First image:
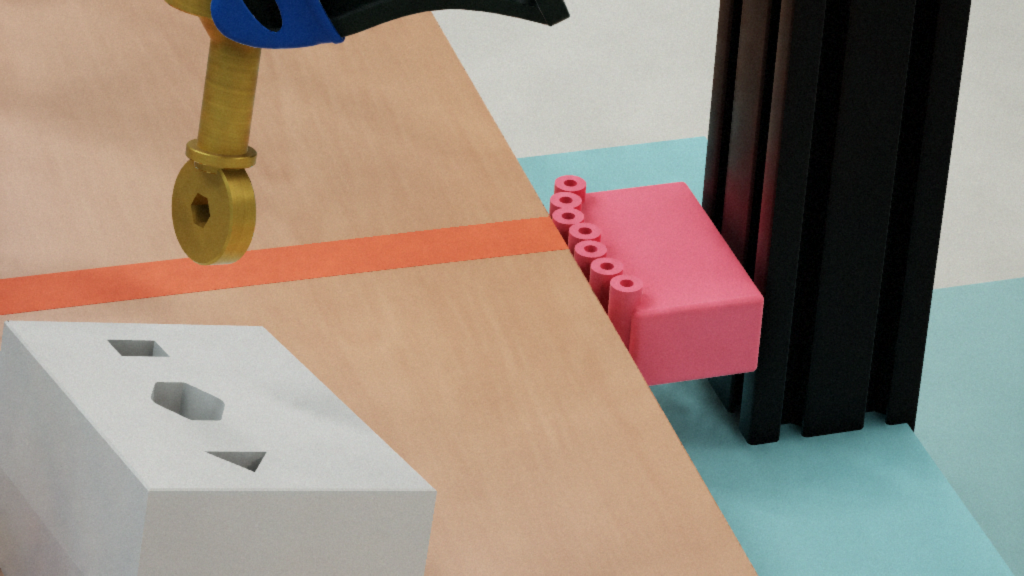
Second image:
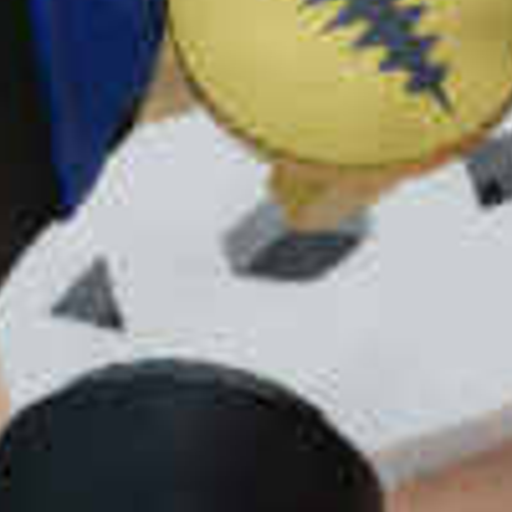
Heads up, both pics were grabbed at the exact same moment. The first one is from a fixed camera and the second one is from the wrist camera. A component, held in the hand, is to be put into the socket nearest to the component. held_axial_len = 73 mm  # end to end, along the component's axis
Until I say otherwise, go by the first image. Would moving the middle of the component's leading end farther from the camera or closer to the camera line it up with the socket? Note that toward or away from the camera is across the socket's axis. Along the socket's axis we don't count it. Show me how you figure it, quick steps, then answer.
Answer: The first image: leading end at (206, 262), socket at (187, 401)
The second image: leading end at (356, 185), socket at (298, 234)
Let g be the gap along the axis, d the offset away from the first image's camera, and s the offset to the right in the first image
s ≈ -0.1 mm
In the first image it looks 35.8 mm out along the axis: 0.95 g + 0.31 d = 35.8
In the second image it looks 10.5 mm across the axis (right is positive): 0.98 d - 0.19 s = 10.5
Solving: g = 34.2 mm, d = 10.7 mm
Final answer: closer
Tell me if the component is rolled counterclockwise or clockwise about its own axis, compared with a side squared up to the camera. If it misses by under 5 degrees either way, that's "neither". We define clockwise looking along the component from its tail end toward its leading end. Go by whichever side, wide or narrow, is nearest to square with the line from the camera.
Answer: counterclockwise
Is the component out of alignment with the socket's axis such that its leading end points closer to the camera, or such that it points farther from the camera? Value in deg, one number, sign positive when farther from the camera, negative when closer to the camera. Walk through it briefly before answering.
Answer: If it were straight, the component would be seen about 74° from end-on
It's seen about 73° from end-on
Its tail end leans 74 - 73 = 1° closer to the camera, so its leading end points farther from the camera
Final answer: 1
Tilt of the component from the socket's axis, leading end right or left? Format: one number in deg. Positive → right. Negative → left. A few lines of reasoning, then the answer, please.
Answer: Leading end at (206, 262)
50 mm back along its center line: (232, 73)
If it were straight, that would be at (232, 72)
The difference has a component of 0.0 px left
At about 3.99 px/mm, that's 0.0 / 3.99 = 0.0 mm
Its tail end leans asin(0.0 / 50) = 0° that way
Final answer: 0
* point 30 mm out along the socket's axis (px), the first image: (203, 289)
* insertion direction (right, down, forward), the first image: [-0.15, 0.95, 0.27]
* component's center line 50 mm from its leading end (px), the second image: (357, 68)
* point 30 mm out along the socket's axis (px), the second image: (291, 190)
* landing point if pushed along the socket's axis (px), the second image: (353, 236)
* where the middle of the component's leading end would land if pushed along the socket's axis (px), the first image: (189, 388)
